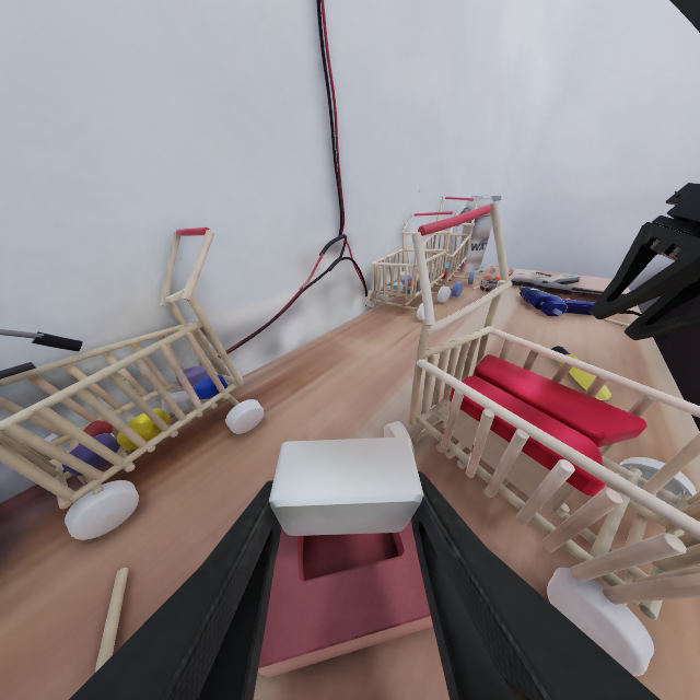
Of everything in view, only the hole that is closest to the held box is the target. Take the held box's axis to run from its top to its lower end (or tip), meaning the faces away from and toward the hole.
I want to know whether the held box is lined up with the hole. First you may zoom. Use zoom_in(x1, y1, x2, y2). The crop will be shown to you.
zoom_in(270, 420, 460, 610)
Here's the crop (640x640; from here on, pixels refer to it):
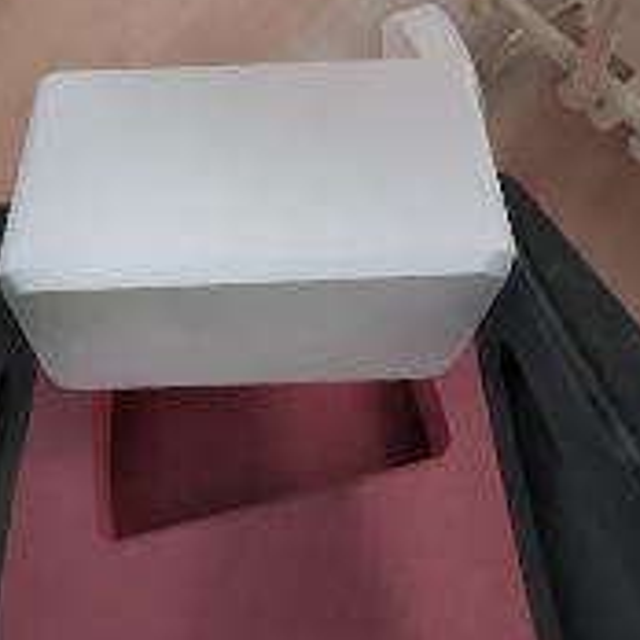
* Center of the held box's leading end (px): (256, 282)
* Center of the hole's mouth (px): (264, 398)
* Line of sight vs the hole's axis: 19°
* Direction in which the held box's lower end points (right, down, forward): [0.03, 0.81, 0.59]
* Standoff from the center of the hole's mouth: 35.6 mm
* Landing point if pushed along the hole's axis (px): (266, 398)
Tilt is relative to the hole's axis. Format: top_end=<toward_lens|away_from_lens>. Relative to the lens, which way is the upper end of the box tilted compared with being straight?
top_end=toward_lens
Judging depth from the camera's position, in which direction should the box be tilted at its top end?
Away from the camera's position
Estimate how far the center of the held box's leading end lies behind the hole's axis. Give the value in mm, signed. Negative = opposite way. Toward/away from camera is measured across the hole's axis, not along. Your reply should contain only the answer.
-0.1
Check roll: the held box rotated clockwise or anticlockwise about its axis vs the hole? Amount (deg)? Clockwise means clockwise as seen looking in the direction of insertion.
Clockwise, 9°
